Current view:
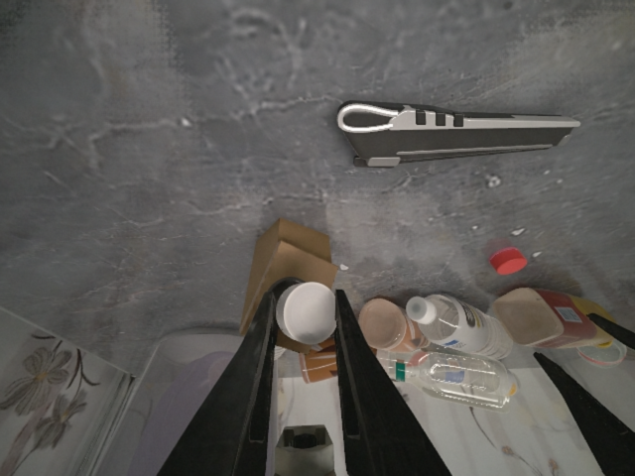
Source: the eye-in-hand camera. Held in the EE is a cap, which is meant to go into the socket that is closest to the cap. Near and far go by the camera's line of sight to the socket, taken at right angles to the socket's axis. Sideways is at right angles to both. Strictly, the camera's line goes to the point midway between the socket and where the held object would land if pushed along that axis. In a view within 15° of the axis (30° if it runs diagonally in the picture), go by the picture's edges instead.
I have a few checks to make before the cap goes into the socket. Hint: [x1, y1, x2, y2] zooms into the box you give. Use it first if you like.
[230, 240, 350, 360]
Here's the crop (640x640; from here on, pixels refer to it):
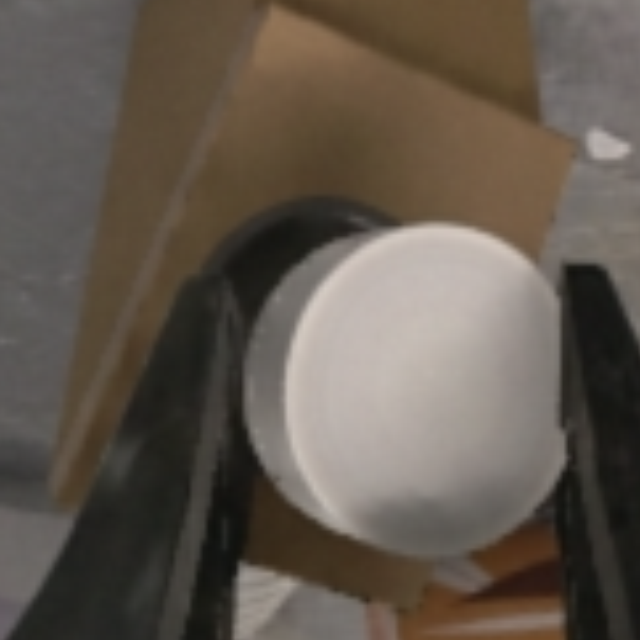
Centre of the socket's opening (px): [319, 337]
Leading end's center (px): [385, 378]
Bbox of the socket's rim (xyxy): [195, 212, 435, 466]
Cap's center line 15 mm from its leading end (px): [434, 383]
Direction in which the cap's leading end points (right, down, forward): [-0.37, 0.25, 0.90]
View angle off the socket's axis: 16 deg
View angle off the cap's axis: 18 deg
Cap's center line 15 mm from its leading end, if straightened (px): [432, 401]
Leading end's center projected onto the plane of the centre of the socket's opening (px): [304, 336]
